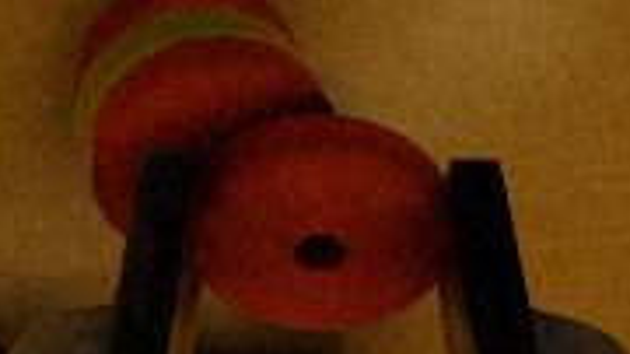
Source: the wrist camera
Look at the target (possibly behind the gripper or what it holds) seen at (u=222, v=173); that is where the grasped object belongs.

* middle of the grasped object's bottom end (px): (320, 206)
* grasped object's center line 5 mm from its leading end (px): (320, 231)
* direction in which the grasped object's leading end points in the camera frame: [0.00, -0.69, 0.72]
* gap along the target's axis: 7.5 mm
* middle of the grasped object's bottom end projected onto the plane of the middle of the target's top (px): (308, 175)

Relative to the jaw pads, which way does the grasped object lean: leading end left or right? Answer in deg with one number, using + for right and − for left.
-0.2

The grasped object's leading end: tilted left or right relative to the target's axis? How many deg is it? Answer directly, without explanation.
right, 15.5°

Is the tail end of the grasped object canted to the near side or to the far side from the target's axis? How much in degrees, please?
far side, 1.8°

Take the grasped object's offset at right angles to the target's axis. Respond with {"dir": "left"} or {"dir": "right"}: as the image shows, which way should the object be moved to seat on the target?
{"dir": "left"}

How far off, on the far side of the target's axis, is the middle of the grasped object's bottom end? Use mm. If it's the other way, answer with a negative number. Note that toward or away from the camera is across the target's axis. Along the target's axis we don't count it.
6.0
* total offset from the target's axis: 13.5 mm
